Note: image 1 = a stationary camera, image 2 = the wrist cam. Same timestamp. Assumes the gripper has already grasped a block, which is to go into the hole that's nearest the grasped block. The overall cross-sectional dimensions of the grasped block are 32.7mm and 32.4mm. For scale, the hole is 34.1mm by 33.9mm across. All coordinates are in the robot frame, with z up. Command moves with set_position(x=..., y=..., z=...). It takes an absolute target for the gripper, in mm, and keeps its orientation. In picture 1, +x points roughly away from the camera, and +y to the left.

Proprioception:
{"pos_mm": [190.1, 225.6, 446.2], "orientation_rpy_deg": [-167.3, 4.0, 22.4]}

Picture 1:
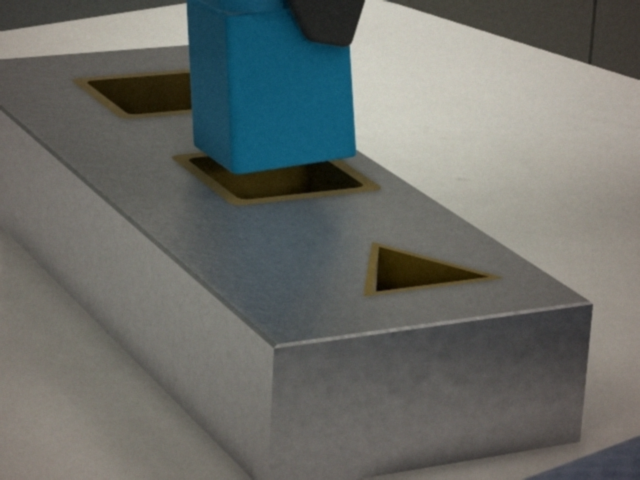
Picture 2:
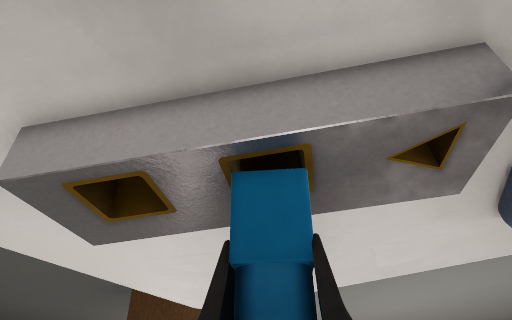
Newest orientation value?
[-167.3, 4.0, 22.4]

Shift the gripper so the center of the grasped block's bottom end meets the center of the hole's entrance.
set_position(x=190.1, y=225.1, z=440.5)

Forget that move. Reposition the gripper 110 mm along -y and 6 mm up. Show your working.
Now at [190.1, 225.6, 446.2]
Move by [0.0, -110.0, 6.0]
x: 190.1 + 0.0 = 190.1
y: 225.6 - 110.0 = 115.6
z: 446.2 + 6.0 = 452.2
=> set_position(x=190.1, y=115.6, z=452.2)
